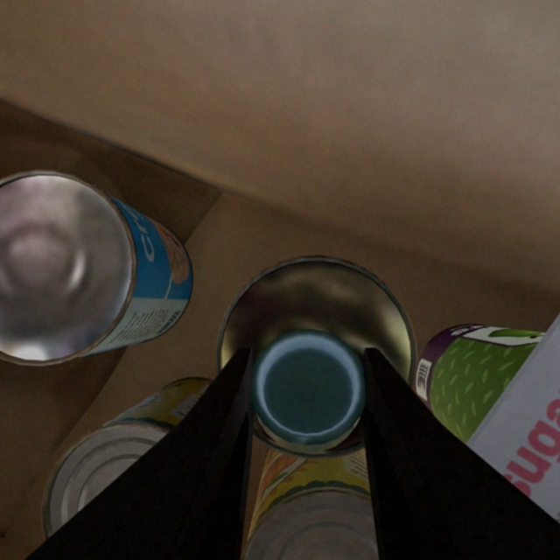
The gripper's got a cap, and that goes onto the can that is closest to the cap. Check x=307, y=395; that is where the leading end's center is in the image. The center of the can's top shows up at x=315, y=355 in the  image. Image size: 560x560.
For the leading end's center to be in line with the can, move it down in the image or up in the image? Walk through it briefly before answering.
Leading end at x=307, y=395, can at x=315, y=355
Gap along the axis ≈ 11.6 mm
Pushed straight on, it lands at x=307, y=387
Its miss has a component of 32.0 px down in the image
Scale that way ≈ 3.56 px/mm
Offset = 32.0 / 3.56 = 9.0 mm
So: up
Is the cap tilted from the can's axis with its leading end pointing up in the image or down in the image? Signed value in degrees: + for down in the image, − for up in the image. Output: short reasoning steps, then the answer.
Leading end at x=307, y=395
10 mm back along its center line: x=308, y=384
If it were straight, that would be at x=308, y=403
The difference has a component of 18.5 px up in the image
At about 4.26 px/mm, that's 18.5 / 4.26 = 4.3 mm
Its tail end leans asin(4.3 / 10) = 25° that way, so its leading end points down in the image
So: 25
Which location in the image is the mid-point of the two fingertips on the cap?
x=307, y=365
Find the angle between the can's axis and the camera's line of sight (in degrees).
7°
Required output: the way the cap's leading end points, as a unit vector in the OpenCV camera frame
[0.04, 0.48, 0.88]
